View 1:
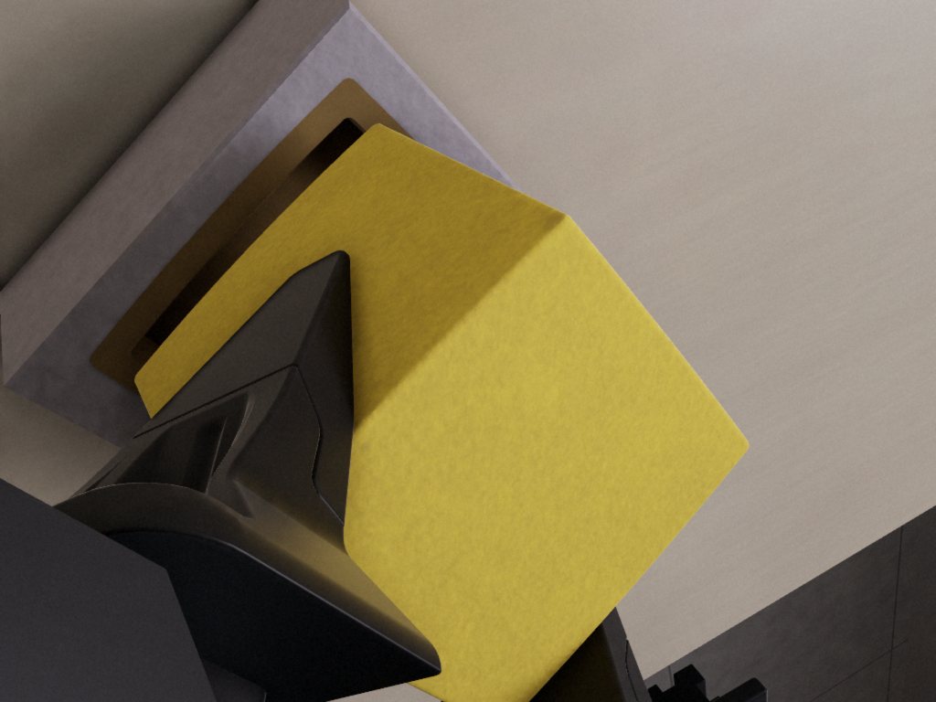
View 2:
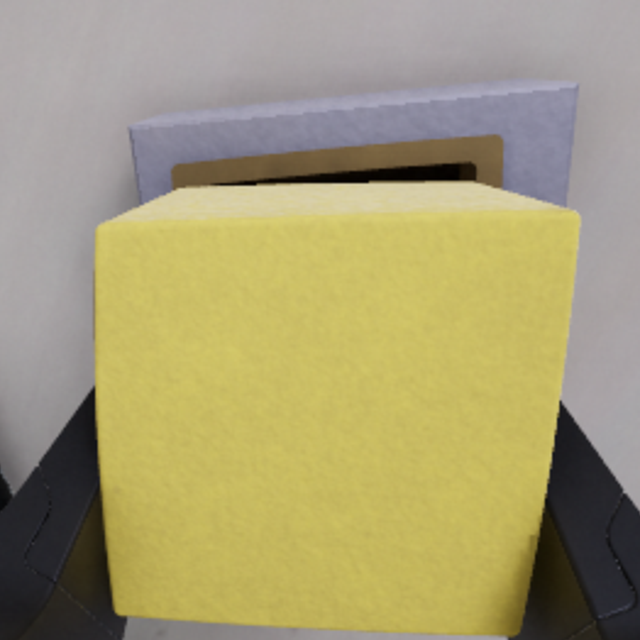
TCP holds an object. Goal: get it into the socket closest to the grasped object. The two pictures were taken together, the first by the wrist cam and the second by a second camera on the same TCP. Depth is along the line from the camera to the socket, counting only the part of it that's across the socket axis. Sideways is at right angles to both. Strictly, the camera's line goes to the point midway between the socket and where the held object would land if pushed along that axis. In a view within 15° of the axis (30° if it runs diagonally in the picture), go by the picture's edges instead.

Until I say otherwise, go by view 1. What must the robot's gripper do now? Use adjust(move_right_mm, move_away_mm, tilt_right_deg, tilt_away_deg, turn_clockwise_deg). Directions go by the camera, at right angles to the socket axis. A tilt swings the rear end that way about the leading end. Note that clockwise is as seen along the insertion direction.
adjust(0.1, 4.1, -5, 2, -3)
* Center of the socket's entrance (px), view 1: (349, 323)
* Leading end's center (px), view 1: (366, 347)
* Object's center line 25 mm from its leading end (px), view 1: (423, 403)
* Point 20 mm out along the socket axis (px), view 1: (382, 368)
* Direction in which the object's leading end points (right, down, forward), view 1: [-0.48, -0.38, 0.79]
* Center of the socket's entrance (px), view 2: (334, 305)
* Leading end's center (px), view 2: (318, 328)
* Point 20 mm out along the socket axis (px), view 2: (337, 336)
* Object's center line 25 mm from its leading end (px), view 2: (318, 366)
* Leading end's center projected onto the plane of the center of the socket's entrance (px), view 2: (318, 303)
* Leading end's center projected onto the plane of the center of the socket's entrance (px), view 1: (338, 310)

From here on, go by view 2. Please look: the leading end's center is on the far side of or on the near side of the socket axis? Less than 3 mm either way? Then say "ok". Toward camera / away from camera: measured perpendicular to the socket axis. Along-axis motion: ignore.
ok

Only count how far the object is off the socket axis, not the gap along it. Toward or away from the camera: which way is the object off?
Toward the camera
